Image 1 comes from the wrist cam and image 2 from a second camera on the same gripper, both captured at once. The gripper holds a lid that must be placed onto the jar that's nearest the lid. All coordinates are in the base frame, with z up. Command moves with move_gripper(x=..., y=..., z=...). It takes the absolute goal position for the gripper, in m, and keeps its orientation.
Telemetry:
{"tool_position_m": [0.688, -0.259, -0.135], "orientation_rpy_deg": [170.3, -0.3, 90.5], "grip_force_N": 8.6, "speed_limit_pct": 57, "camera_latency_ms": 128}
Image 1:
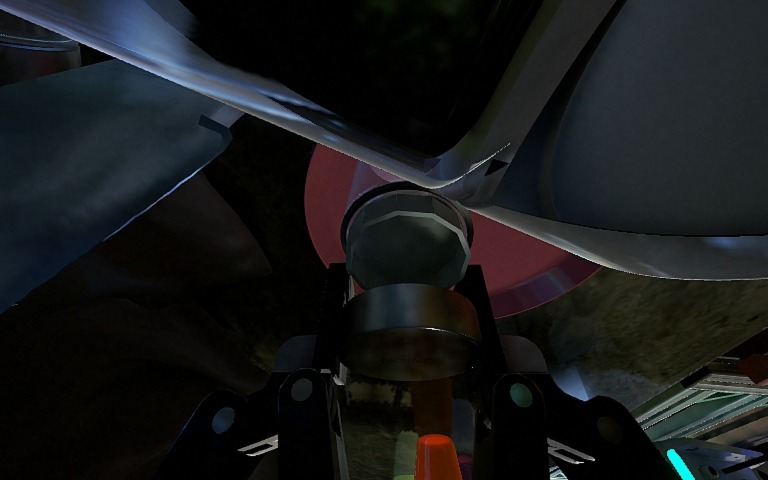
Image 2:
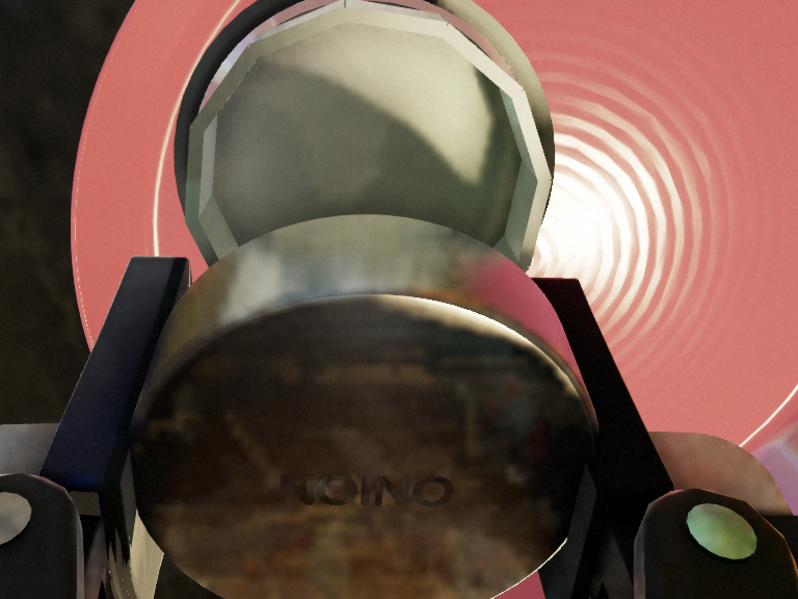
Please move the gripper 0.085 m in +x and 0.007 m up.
move_gripper(x=0.773, y=-0.259, z=-0.128)

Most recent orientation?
[170.3, -0.3, 90.5]

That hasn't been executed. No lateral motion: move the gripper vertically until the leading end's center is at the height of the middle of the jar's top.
move_gripper(x=0.688, y=-0.259, z=-0.142)
